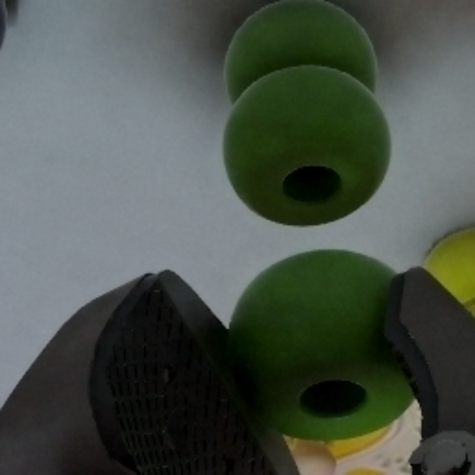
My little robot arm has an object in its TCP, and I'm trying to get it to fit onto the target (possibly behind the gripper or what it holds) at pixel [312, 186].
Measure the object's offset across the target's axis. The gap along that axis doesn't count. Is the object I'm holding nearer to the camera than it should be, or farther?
It's nearer than it should be.
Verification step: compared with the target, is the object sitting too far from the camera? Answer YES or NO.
NO
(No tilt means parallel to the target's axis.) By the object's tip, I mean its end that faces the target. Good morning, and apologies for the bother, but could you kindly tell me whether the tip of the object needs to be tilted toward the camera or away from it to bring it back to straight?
Toward
